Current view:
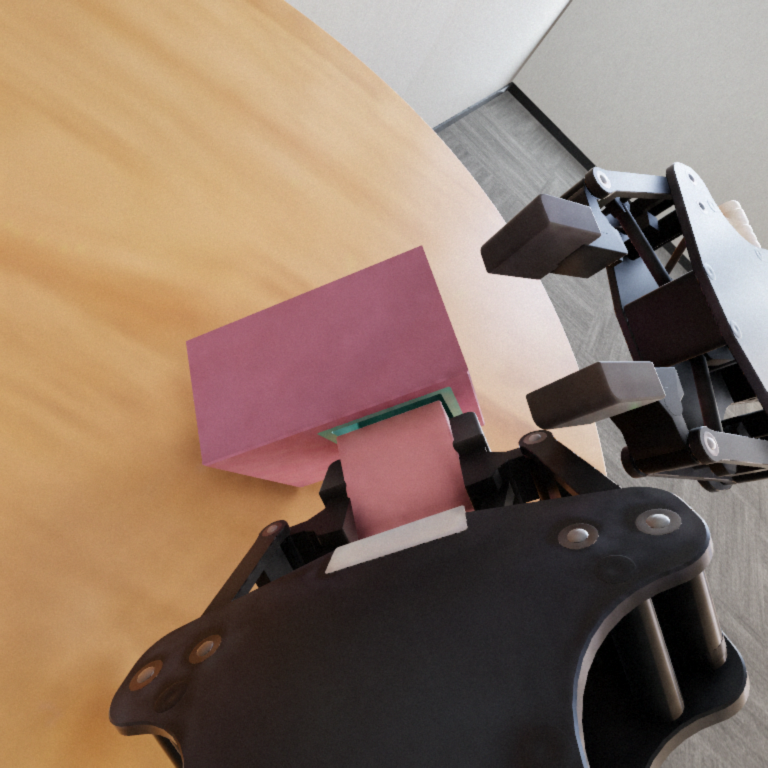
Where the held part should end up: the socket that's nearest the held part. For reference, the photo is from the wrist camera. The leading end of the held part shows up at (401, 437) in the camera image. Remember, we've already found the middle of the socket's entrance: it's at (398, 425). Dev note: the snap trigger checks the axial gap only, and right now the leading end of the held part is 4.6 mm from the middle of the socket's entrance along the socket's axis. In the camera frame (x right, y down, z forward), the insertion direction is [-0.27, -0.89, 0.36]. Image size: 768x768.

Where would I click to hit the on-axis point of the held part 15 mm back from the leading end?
(414, 485)

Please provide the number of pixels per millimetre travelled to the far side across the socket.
0.9

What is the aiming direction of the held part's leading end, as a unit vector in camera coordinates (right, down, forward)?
[-0.22, -0.83, 0.52]

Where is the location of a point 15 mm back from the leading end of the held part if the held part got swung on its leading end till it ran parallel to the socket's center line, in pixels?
(416, 487)

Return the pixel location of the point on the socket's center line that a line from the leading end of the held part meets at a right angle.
(402, 439)

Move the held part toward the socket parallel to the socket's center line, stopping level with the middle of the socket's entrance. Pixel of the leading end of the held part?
(397, 423)

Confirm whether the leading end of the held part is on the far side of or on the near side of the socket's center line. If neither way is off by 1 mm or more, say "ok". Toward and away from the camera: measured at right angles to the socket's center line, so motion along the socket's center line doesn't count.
Near side

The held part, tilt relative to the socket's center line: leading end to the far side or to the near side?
Far side

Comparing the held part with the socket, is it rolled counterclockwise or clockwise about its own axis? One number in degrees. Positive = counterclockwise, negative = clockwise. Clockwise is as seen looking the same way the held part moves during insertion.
0

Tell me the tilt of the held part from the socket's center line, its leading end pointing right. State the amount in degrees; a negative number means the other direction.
+1

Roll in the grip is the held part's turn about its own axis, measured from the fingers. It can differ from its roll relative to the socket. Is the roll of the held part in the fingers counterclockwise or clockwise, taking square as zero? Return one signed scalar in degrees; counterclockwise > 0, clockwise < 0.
-1

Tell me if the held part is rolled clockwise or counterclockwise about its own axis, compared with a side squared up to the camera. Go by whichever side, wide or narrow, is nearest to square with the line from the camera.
Counterclockwise
